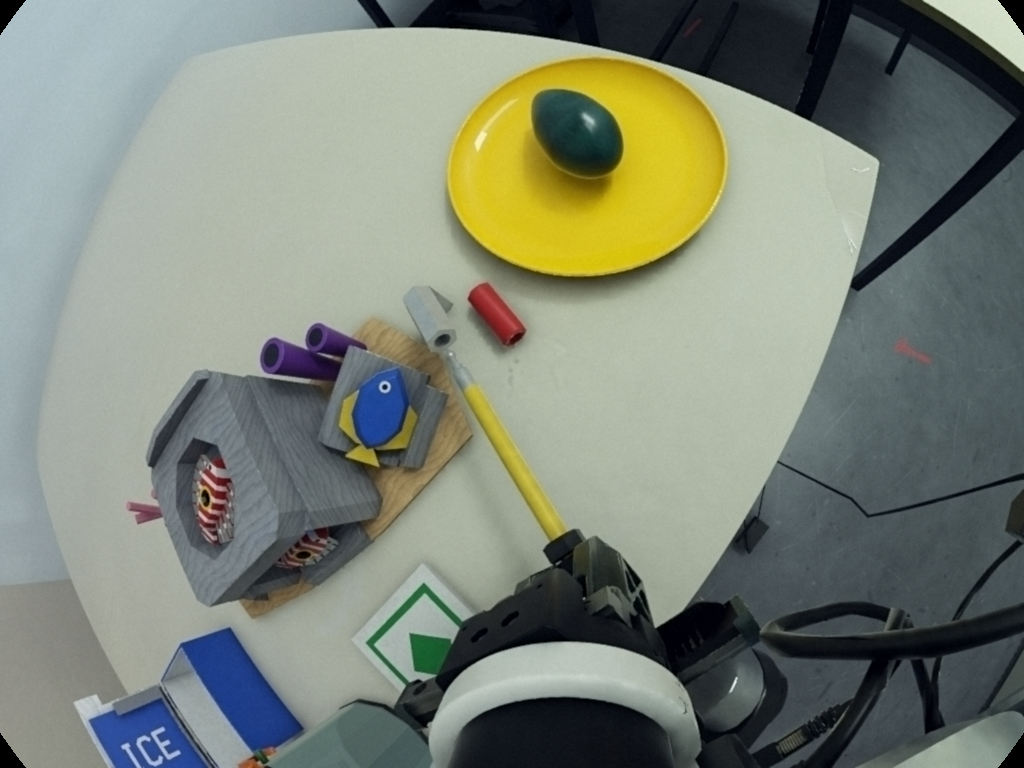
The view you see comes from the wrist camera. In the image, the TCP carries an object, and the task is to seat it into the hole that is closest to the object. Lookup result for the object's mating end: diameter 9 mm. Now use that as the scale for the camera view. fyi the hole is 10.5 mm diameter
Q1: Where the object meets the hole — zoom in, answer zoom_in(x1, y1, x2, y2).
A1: zoom_in(390, 320, 490, 420)
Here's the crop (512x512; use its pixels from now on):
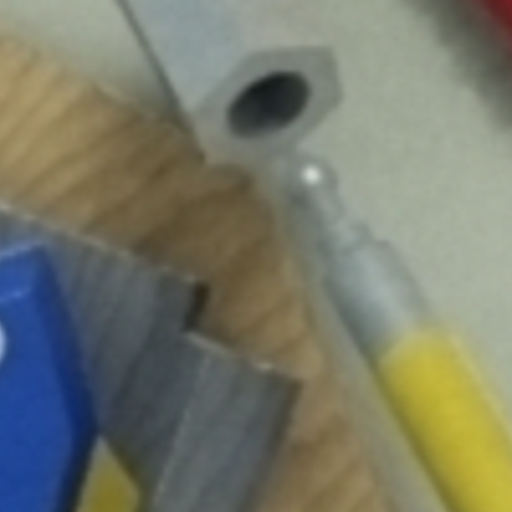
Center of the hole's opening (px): [268, 105]
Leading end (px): [294, 153]
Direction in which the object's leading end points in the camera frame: [-0.49, -0.74, 0.46]
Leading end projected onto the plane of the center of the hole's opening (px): [261, 96]
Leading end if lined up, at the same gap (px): [301, 162]
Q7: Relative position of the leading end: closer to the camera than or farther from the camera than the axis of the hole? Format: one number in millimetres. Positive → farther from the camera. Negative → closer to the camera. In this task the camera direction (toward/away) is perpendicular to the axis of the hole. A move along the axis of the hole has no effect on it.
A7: -2.1
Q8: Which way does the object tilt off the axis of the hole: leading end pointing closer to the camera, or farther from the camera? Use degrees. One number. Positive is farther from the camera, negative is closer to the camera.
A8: -1
